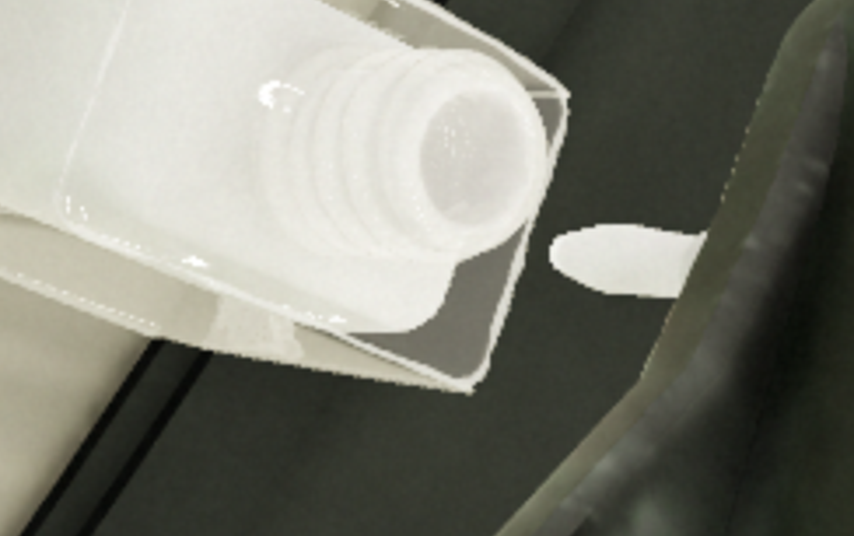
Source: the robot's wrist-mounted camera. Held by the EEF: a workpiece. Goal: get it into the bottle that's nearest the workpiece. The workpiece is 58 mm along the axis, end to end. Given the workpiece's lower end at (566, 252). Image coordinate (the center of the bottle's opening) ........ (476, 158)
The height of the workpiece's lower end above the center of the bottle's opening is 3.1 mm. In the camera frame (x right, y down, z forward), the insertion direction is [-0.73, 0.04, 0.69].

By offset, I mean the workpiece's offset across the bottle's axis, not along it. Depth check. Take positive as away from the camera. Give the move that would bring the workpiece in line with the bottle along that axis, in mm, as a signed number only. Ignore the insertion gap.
-4.3

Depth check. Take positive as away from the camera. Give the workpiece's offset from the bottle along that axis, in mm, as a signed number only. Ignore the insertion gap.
+4.3

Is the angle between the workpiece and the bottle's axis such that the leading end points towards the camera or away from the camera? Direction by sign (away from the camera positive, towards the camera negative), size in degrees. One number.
+0.9
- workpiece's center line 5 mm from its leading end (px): (625, 259)
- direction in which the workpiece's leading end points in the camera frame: [-0.71, 0.02, 0.70]
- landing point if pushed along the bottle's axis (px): (531, 249)
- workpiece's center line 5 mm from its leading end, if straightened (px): (626, 257)
